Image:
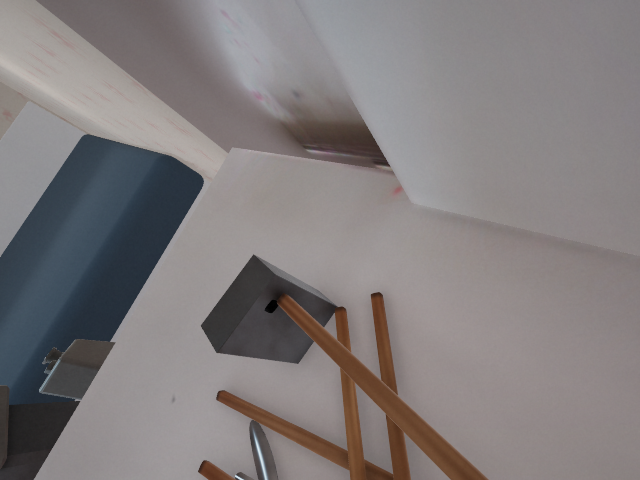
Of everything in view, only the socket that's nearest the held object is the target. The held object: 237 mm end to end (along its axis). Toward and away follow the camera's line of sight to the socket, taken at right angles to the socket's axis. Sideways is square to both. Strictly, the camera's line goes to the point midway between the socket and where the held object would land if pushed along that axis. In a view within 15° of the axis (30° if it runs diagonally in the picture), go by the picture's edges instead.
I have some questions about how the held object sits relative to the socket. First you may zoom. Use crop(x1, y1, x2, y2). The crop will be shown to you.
crop(230, 250, 330, 350)
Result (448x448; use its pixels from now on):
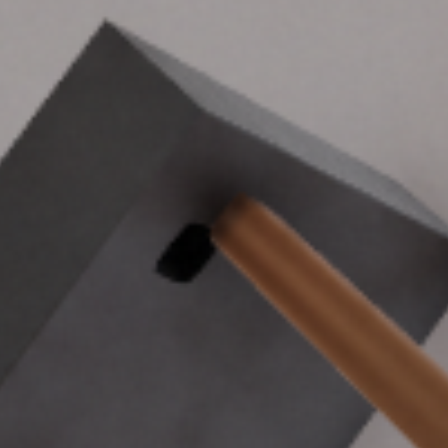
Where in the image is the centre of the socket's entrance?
(188, 253)
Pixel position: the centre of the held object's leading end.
(236, 220)
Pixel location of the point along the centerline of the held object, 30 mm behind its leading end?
(375, 354)
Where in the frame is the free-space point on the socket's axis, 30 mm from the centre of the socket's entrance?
(327, 403)
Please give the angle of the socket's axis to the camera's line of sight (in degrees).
51°
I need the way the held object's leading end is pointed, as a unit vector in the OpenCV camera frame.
[-0.63, -0.37, 0.69]
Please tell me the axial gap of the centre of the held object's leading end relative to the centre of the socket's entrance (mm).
1.2 mm
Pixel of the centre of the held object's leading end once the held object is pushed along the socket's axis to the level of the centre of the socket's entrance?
(231, 215)
